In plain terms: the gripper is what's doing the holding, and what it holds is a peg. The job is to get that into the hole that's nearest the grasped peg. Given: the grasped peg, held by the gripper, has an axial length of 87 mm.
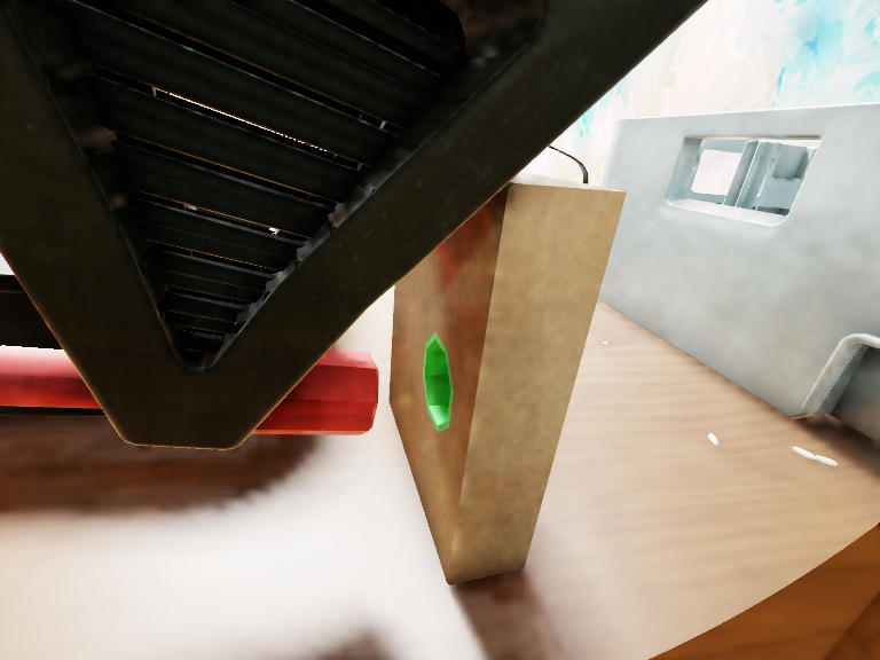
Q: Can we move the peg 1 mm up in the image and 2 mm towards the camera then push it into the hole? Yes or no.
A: No. That move goes the wrong way. Tilt the peg's tail end 8 deg down in the image and 6 deg away from the camera, pivoting on its leading end. Shift the peg 1 mm up in the image and 2 mm away from the camera. Then guide it straight in.
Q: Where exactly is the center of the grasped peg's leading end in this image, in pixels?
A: (369, 394)
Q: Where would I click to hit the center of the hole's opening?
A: (436, 382)
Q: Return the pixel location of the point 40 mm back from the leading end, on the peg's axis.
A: (98, 380)
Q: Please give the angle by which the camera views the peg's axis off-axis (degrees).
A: 77 deg
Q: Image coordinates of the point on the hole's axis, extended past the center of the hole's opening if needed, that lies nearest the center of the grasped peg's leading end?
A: (368, 388)
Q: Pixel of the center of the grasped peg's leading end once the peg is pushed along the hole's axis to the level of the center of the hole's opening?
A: (439, 387)
